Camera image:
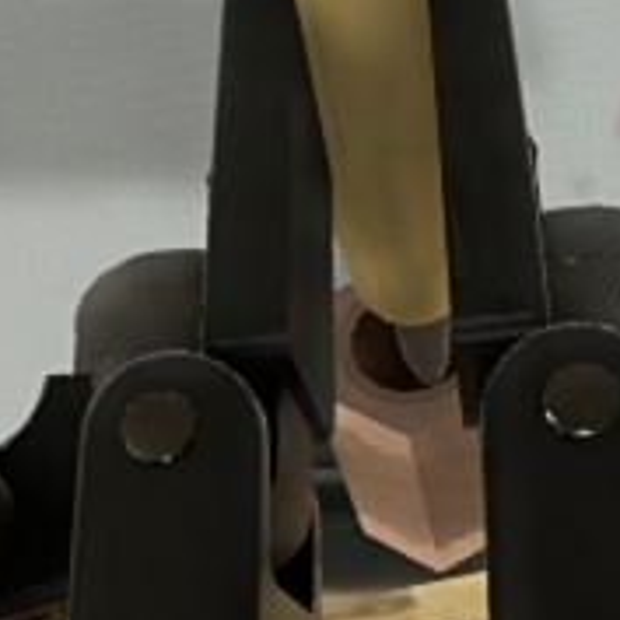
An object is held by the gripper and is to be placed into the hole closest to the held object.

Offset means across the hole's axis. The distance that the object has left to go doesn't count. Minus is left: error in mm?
1.7 mm

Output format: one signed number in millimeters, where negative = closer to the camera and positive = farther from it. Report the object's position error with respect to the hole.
-8.2

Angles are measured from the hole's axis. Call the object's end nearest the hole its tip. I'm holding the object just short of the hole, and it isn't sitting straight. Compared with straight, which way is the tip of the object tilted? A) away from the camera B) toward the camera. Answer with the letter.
B

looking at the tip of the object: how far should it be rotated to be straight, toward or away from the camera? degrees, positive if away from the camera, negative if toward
+5°

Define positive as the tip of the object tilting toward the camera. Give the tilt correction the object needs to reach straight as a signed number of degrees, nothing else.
-5
